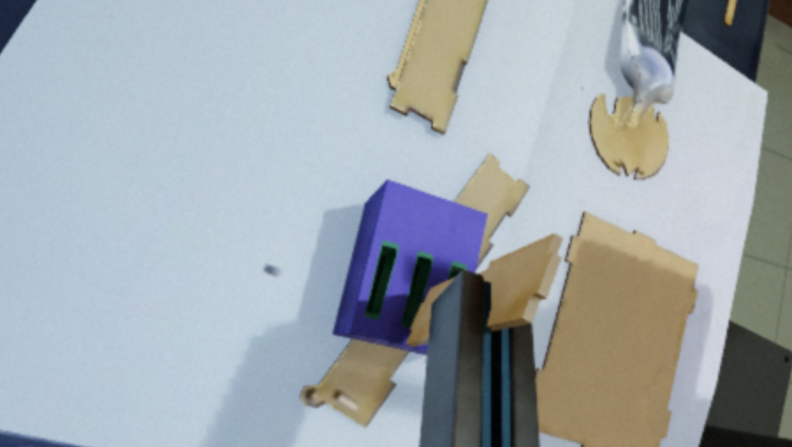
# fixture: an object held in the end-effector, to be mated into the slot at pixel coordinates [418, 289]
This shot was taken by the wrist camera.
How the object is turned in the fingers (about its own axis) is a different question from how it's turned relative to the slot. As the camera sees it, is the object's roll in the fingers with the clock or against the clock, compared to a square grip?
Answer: with the clock
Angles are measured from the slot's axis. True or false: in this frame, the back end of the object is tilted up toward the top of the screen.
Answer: True
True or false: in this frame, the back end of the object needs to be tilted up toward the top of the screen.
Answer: False
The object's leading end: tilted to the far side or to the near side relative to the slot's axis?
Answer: near side
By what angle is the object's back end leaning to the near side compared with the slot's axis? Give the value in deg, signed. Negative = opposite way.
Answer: -3
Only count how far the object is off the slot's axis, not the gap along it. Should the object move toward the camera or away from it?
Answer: away
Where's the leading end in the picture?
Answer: (418, 318)
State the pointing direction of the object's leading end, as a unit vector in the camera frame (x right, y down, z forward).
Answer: [-0.46, 0.13, 0.88]
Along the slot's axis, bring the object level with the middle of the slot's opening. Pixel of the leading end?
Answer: (416, 318)
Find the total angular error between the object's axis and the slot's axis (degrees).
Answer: 5 degrees
